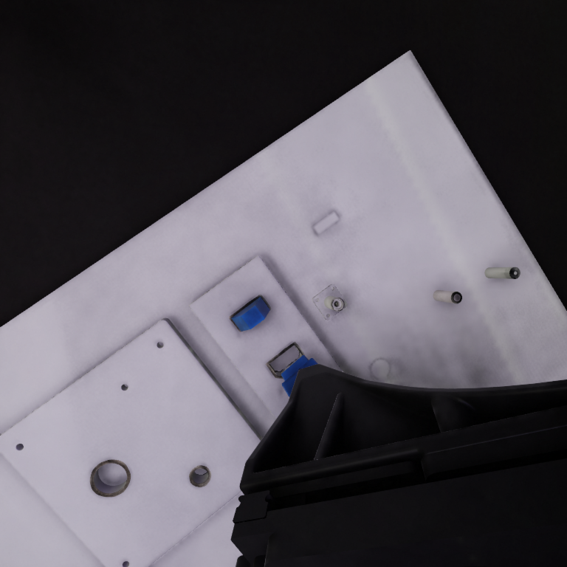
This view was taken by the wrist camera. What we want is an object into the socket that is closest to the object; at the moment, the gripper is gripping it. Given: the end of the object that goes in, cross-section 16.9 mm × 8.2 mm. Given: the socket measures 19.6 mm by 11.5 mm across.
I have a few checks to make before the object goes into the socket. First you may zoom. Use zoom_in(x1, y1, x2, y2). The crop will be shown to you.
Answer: zoom_in(250, 320, 350, 420)
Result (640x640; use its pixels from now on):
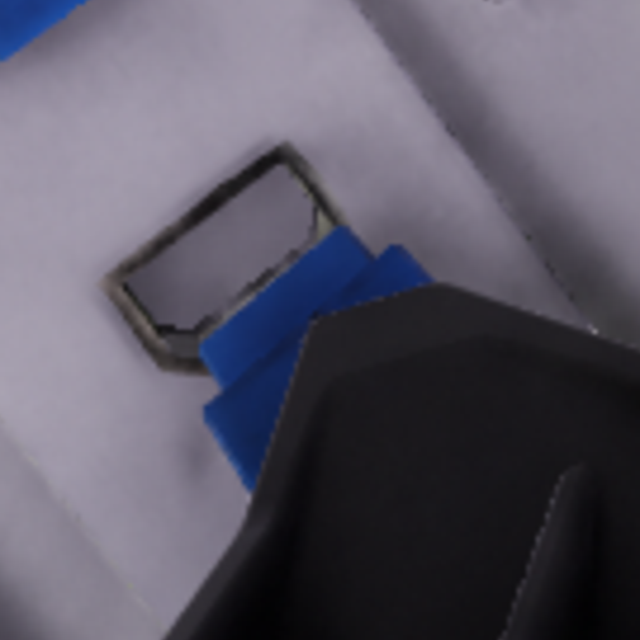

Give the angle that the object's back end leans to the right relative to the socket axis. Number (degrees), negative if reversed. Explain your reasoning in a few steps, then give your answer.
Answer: Leading end at [295, 314]
10 mm back along its center line: [335, 368]
If it were straight, that would be at [320, 348]
The difference has a component of 16.0 px to the right
At about 11.89 px/mm, that's 16.0 / 11.89 = 1.3 mm
Its back end leans asin(1.3 / 10) = 7° that way, so its leading end points to the left
Answer: +7

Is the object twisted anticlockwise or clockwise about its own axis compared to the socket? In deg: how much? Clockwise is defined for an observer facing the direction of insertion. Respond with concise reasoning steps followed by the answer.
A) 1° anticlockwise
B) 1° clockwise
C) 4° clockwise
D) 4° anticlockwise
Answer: Across its leading end, its midline runs from [221, 379] to [369, 250]
Matched to the socket, that would run from [217, 375] to [372, 254]
So it's rolled about 4° anticlockwise
Answer: D

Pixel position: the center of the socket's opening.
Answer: [237, 268]

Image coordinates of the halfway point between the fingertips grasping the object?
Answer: [419, 369]

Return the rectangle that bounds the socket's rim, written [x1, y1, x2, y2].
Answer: [126, 166, 336, 361]

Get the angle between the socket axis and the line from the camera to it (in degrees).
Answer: 18

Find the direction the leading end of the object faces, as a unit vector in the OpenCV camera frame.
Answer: [-0.30, -0.22, 0.93]

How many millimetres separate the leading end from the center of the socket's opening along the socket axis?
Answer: 17.7 mm

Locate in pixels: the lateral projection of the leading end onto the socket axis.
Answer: [274, 320]

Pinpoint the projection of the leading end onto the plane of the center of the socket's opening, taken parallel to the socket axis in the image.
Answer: [257, 263]
